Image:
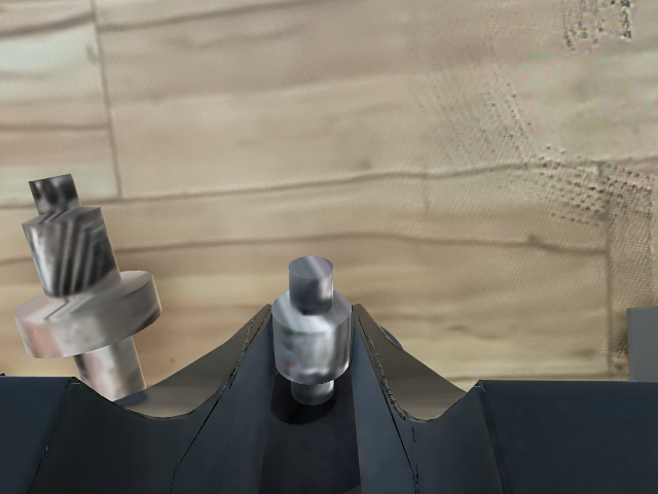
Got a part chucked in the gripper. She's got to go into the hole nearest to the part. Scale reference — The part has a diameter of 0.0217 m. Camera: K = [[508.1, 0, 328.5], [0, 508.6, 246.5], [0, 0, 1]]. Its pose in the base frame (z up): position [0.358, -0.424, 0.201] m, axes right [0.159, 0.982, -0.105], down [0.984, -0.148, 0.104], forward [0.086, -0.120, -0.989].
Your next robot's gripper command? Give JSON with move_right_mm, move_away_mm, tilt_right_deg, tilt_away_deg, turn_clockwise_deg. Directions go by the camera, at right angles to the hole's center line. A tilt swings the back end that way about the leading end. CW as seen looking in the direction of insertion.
{"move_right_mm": -2.7, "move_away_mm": 4.4, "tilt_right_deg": -14, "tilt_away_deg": -7, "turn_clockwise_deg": 0}
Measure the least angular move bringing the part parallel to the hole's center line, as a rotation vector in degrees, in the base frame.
[6, 11, 9]
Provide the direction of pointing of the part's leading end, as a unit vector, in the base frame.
[0.91, -0.19, -0.37]
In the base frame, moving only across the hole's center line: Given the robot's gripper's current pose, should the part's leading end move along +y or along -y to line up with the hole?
-y
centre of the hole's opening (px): (303, 390)
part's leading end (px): (312, 389)
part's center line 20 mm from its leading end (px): (311, 336)
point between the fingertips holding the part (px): (312, 299)
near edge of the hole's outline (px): (314, 421)
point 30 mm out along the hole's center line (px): (279, 327)
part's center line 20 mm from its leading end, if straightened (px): (297, 347)
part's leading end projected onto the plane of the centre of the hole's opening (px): (315, 398)
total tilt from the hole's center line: 16°
